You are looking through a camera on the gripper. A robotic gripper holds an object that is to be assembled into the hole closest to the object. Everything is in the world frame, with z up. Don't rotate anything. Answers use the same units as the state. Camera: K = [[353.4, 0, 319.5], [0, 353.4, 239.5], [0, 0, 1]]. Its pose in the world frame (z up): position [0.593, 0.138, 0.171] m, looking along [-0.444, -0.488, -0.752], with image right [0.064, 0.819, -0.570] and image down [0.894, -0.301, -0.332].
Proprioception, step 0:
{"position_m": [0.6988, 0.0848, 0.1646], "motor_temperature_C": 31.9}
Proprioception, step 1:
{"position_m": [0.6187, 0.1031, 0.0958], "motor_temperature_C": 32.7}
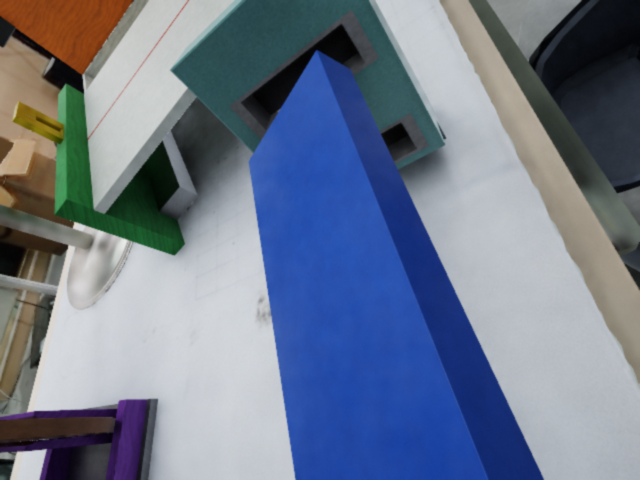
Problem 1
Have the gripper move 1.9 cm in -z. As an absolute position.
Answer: [0.6187, 0.1031, 0.0768]
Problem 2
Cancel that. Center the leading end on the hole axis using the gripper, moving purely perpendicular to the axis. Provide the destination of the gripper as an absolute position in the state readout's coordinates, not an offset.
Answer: [0.6186, 0.1033, 0.0959]
